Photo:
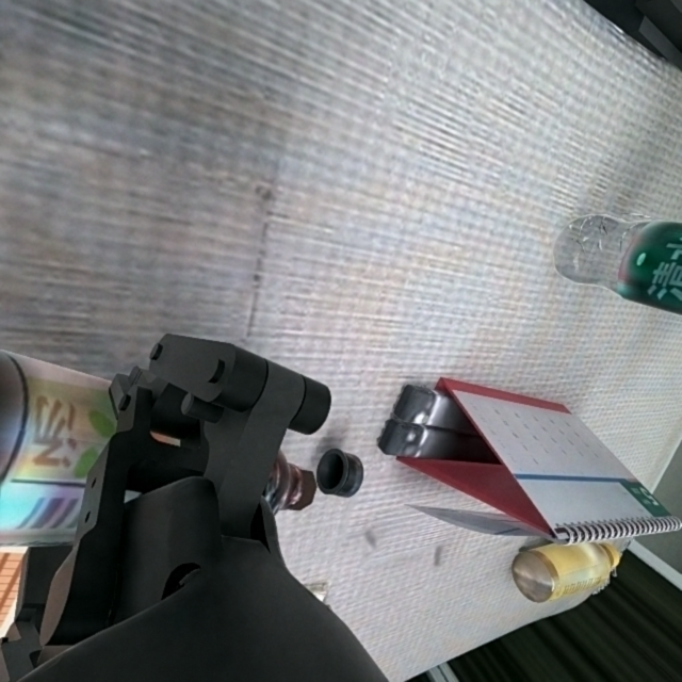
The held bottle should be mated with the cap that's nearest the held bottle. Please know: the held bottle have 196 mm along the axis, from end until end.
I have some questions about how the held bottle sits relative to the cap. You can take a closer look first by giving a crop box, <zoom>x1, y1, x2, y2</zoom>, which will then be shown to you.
<zoom>260, 420, 410, 570</zoom>
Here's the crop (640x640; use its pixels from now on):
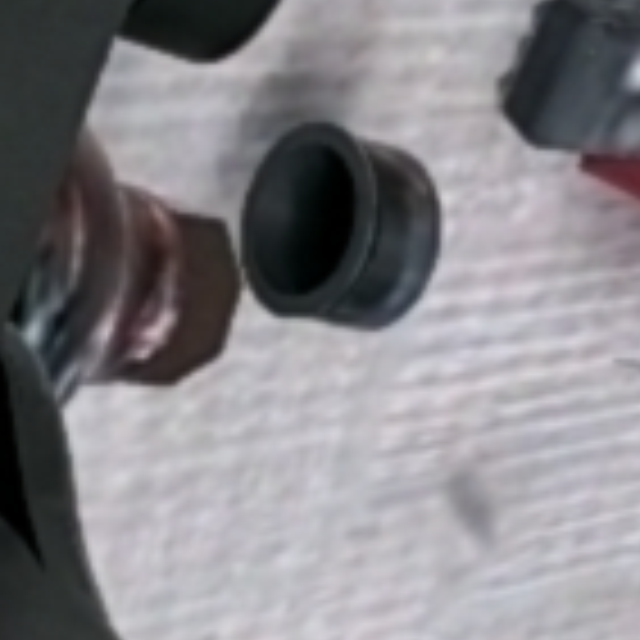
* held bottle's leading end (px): x=176, y=291
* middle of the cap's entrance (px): x=303, y=218
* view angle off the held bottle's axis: 43°
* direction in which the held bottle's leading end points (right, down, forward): [0.60, 0.35, 0.72]
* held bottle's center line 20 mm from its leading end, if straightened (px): x=63, y=266
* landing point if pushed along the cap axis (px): x=336, y=327
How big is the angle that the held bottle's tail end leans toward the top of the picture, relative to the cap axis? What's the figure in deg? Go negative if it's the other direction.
-3
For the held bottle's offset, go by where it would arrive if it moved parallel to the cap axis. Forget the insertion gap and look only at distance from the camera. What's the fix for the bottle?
Move it away from the camera.
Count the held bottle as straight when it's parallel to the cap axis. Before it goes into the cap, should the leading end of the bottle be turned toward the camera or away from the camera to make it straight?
toward
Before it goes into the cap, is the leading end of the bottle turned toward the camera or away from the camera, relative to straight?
away
